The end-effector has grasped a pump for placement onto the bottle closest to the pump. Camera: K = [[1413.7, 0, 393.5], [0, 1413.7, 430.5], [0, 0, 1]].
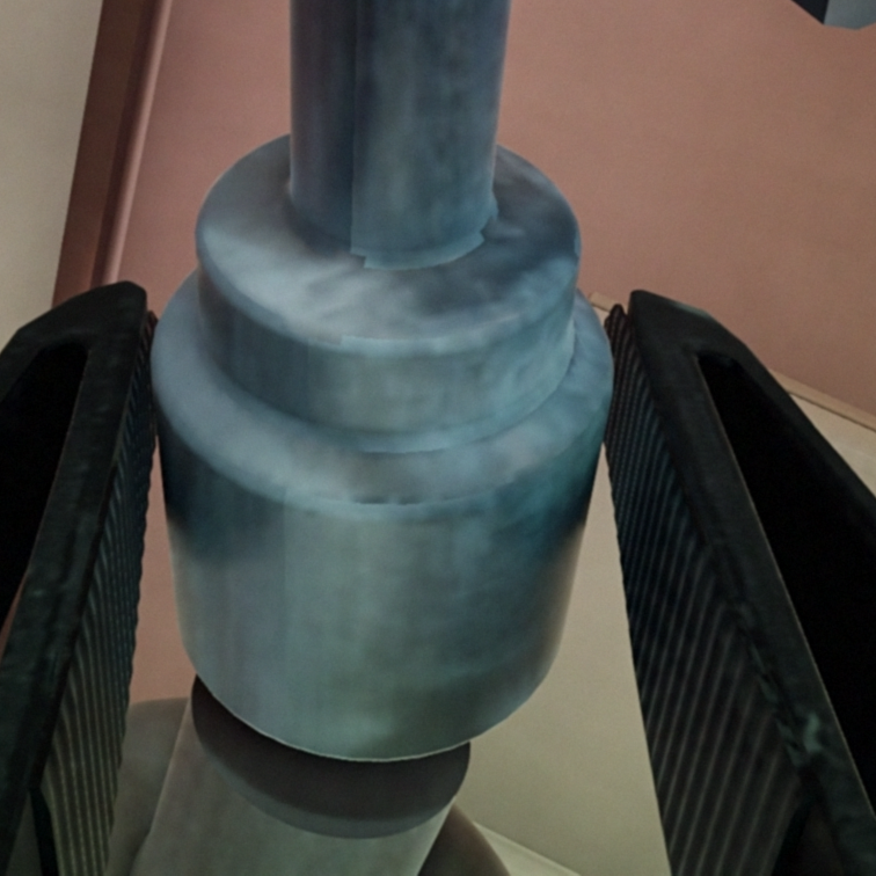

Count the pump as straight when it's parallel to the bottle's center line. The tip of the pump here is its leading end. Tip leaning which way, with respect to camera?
Away from the camera.
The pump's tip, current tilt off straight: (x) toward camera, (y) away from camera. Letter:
y
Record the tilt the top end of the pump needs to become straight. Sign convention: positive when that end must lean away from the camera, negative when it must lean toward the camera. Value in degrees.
10°
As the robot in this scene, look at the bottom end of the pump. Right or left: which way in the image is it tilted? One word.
right
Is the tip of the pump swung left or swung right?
It's swung right.
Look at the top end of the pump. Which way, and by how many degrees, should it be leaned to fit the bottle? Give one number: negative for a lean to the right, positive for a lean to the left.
-11°
